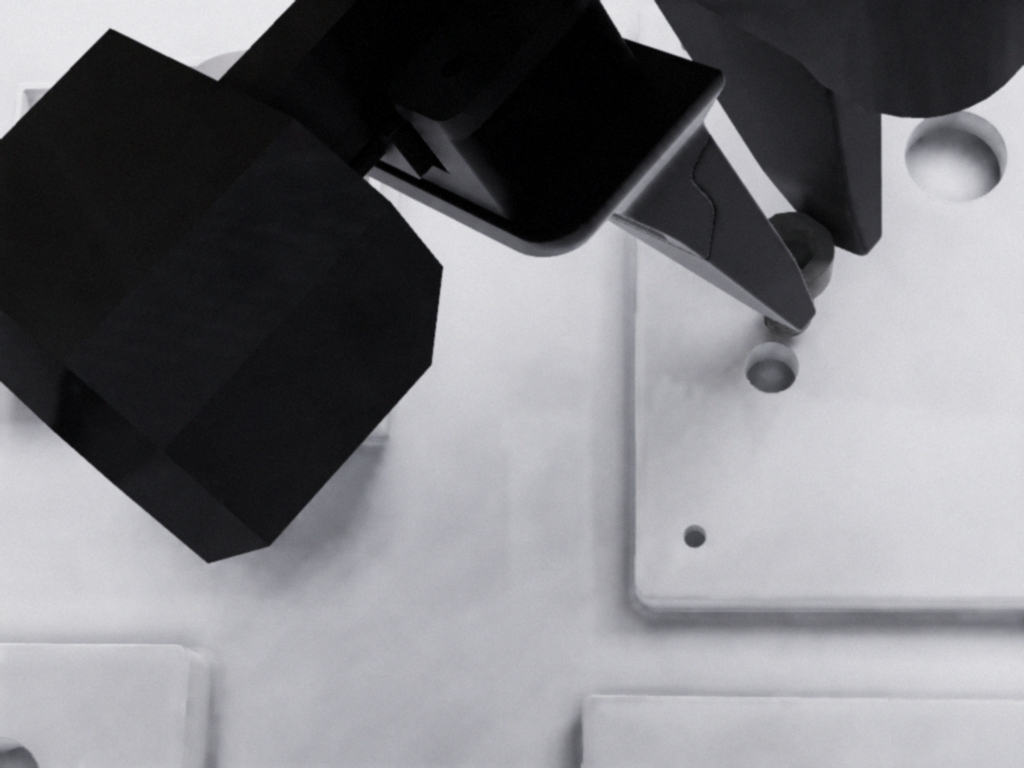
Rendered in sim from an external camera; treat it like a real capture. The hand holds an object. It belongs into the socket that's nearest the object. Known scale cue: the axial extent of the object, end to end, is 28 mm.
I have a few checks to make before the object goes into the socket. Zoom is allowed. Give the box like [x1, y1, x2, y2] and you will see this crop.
[660, 180, 930, 450]
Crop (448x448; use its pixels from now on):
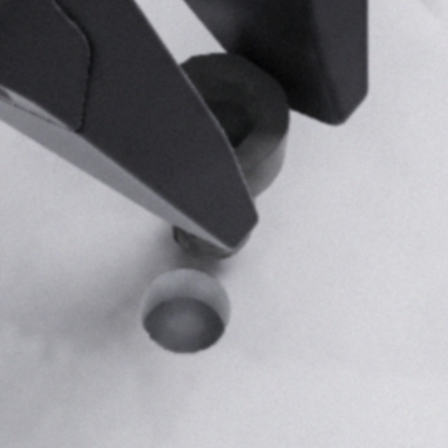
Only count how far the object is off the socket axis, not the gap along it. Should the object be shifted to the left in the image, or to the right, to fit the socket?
It should be shifted to the left.
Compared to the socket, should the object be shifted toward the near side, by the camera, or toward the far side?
Toward the near side, 8.6 mm.
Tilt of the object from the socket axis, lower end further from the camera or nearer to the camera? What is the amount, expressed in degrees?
Nearer, 1.8°
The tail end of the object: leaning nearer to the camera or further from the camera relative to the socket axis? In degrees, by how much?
Further, 1.8°
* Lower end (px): (212, 224)
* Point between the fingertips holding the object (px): (265, 149)
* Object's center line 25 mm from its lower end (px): (218, 127)
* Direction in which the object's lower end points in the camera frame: [0.13, 0.33, 0.94]
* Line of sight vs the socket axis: 17.7°
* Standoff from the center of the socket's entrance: 2.3 mm
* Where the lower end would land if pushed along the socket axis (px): (211, 232)
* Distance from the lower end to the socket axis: 8.8 mm
